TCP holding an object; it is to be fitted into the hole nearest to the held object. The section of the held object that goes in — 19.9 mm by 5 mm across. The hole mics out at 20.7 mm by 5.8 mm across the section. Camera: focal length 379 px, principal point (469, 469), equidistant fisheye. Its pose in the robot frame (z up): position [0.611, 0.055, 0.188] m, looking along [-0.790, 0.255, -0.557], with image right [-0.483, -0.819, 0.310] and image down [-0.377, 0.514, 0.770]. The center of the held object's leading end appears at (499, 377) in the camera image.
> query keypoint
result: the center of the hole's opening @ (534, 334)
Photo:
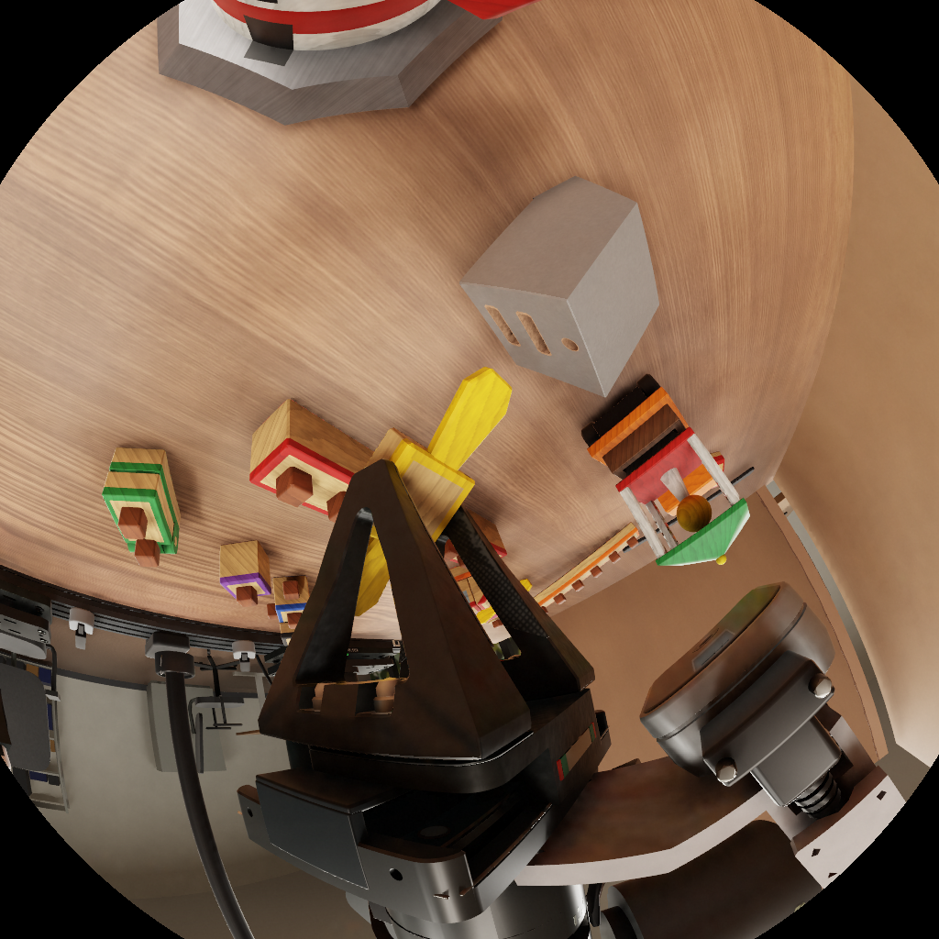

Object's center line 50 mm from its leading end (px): (411, 506)
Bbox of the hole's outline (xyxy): [518, 313, 549, 353]
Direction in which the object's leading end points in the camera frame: [0.56, -0.83, -0.04]
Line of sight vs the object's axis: 78°
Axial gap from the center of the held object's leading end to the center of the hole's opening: 21.2 mm
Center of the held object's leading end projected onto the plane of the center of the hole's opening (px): (534, 328)
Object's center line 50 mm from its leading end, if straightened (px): (409, 507)
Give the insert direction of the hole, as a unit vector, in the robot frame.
[0.00, -0.87, -0.49]
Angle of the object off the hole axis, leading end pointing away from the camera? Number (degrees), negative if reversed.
-5
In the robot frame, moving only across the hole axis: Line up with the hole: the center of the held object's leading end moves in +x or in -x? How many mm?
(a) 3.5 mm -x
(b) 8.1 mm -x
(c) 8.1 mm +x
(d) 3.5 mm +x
a
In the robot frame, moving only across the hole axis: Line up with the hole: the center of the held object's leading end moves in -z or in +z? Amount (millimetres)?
-z, 1.2 mm
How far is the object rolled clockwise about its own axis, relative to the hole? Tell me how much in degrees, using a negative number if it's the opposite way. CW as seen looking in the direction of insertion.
-9
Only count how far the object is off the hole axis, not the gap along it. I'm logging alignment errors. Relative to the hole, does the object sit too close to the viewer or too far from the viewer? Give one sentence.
It sits too close to the viewer.
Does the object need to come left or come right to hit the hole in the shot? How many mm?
Right, 1.3 mm
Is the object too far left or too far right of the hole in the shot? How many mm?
Left, 1.3 mm
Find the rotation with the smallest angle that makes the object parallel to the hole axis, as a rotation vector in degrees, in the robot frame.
[3, 2, -3]
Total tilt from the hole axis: 5°
